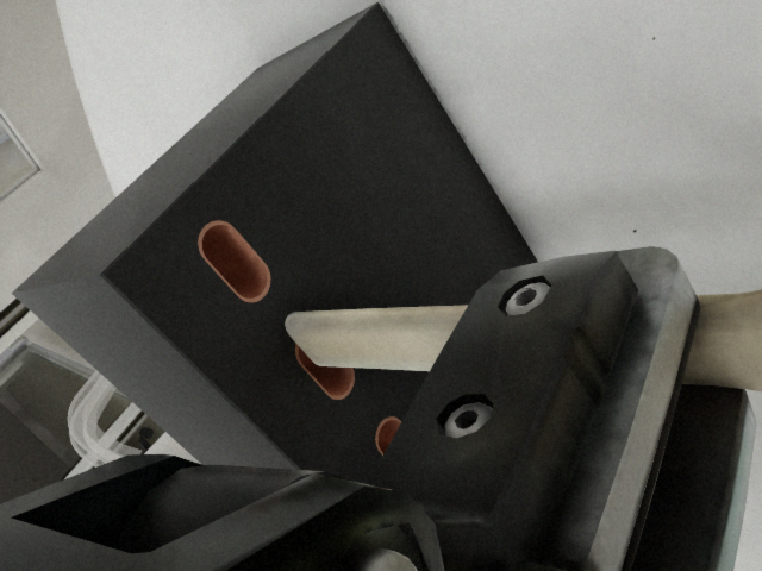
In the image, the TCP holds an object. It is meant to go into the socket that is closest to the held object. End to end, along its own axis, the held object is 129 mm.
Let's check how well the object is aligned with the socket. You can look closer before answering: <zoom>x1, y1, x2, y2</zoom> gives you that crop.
<zoom>240, 220, 480, 460</zoom>
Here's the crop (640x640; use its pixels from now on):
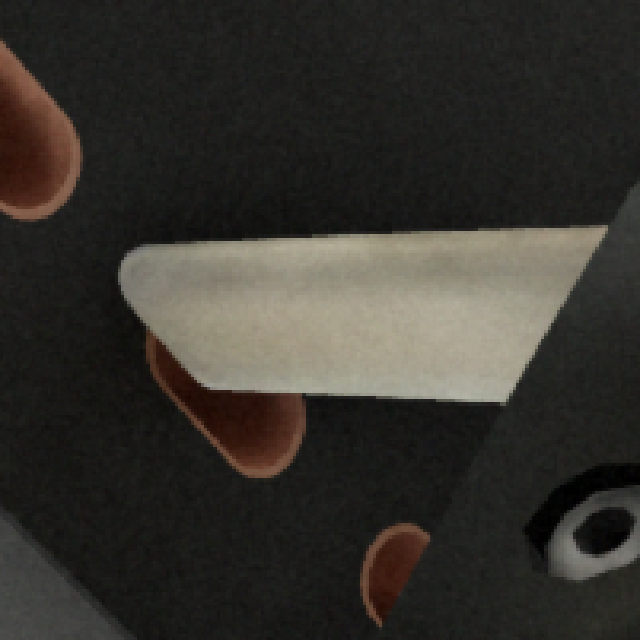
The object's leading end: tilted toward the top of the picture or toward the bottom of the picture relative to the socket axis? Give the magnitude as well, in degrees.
up, 1.0°
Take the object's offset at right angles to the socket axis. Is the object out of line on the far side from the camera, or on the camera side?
On the camera side, 5 mm.
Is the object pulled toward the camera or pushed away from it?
pulled
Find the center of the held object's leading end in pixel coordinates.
[174, 317]
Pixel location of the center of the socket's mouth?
[229, 382]
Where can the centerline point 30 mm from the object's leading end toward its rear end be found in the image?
[473, 321]
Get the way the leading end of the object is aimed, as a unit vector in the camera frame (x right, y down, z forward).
[-0.67, 0.05, 0.74]
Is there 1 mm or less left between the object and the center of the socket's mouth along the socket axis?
yes
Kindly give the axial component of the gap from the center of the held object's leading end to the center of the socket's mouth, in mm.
0 mm
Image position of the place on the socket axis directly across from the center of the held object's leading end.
[230, 382]
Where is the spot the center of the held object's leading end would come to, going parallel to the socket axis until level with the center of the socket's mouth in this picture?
[172, 317]
